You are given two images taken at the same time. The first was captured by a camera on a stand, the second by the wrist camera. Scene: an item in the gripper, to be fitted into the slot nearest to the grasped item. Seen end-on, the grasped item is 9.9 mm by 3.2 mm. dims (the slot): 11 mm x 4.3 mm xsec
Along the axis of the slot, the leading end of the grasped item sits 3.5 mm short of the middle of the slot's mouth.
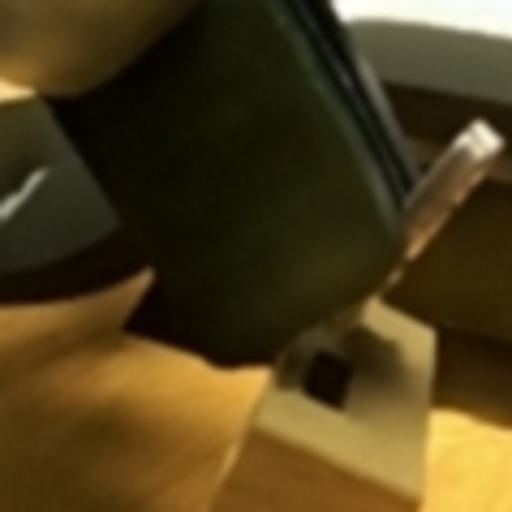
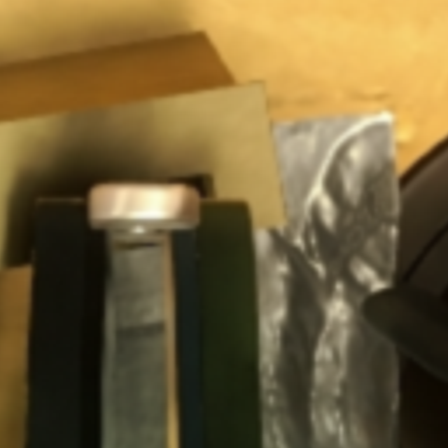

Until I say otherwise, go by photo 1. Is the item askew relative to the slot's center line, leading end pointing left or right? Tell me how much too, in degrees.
Left, 10 degrees

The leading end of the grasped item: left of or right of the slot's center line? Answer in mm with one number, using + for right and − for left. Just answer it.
-2.4

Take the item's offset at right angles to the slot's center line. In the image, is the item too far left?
Yes

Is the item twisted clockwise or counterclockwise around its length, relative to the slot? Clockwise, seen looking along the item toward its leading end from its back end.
Clockwise

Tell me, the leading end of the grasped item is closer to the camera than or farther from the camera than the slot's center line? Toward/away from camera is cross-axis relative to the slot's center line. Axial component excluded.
Farther

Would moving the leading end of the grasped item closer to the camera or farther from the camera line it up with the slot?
Closer

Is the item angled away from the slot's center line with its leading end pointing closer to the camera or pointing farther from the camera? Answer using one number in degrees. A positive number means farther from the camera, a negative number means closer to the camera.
1
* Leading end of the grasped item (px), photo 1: [330, 326]
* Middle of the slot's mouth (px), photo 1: [329, 379]
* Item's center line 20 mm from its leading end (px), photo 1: [460, 168]
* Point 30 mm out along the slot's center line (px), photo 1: [486, 94]
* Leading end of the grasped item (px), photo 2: [138, 226]
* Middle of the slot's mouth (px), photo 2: [165, 199]
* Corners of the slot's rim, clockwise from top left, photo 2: [112, 188], [212, 172], [218, 211], [118, 227]
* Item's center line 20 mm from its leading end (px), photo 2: [144, 205]
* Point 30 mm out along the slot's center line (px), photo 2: [183, 222]
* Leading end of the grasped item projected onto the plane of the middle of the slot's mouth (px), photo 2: [138, 223]
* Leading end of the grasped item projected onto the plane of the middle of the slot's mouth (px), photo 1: [314, 355]
